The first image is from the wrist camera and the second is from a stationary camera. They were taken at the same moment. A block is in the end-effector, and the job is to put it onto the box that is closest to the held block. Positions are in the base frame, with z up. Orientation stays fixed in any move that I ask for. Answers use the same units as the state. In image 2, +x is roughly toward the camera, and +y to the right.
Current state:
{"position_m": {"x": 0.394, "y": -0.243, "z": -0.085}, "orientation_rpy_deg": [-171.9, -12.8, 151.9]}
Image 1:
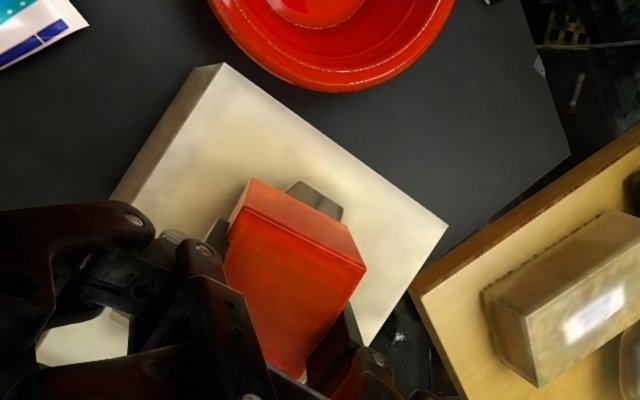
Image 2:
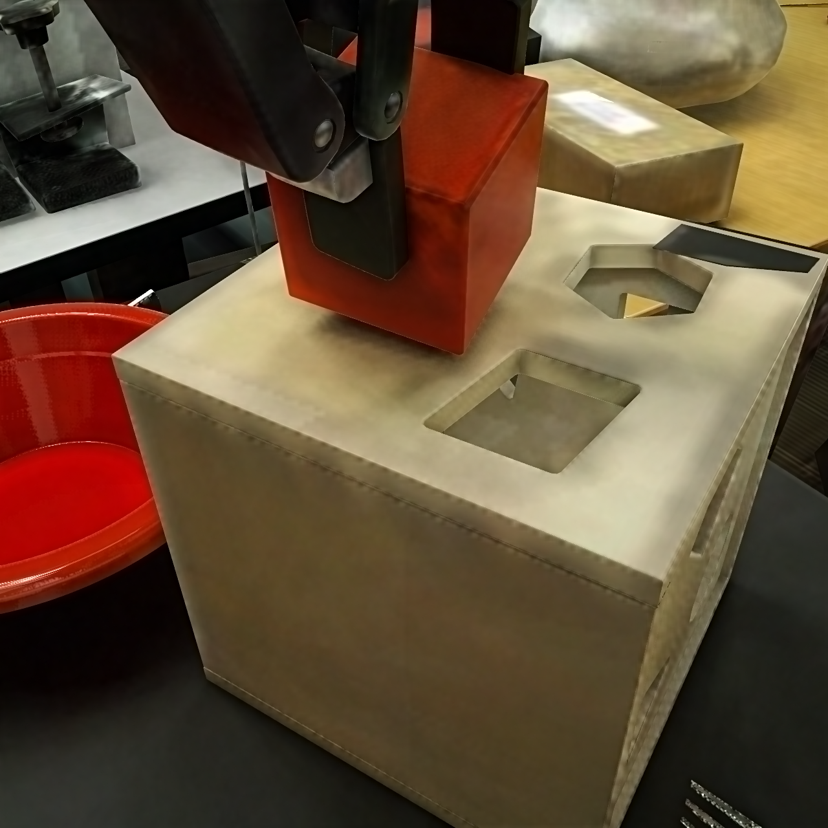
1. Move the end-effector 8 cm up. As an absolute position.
{"x": 0.394, "y": -0.243, "z": -0.005}
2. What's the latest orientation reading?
[-171.9, -12.8, 151.9]
